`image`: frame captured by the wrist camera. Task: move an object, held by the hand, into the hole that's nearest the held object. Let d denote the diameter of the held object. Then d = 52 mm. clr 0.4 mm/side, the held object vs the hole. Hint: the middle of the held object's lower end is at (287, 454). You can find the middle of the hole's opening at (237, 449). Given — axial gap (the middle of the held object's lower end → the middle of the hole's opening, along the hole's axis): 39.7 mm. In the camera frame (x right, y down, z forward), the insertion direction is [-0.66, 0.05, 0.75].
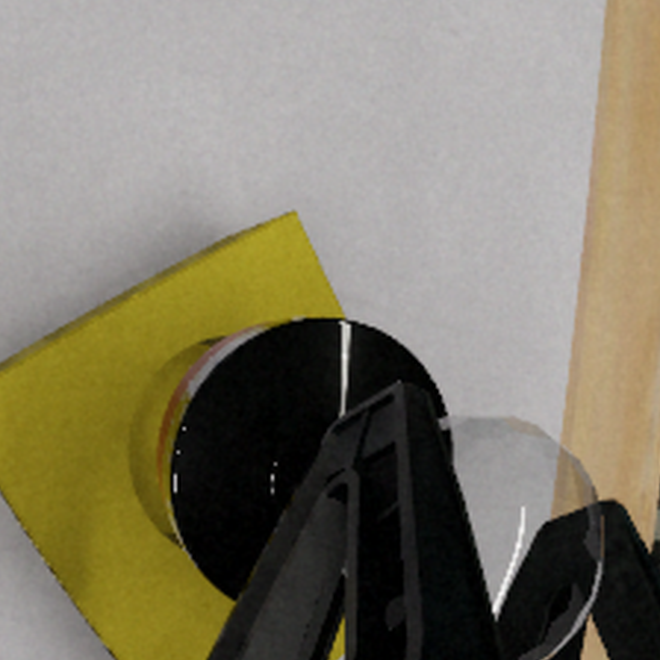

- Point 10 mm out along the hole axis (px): (255, 453)
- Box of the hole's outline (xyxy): [128, 335, 334, 560]
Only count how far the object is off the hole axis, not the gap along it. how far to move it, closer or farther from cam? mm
farther, 7.4 mm
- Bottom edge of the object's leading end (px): (258, 580)
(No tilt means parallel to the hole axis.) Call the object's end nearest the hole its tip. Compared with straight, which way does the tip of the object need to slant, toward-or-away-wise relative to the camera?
Toward the camera
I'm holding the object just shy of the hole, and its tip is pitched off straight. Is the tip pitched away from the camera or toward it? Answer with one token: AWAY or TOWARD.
AWAY
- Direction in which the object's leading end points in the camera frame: [-0.58, -0.07, 0.81]
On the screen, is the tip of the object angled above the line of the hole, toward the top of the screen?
Yes
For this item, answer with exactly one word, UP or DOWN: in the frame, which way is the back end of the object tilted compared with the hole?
DOWN
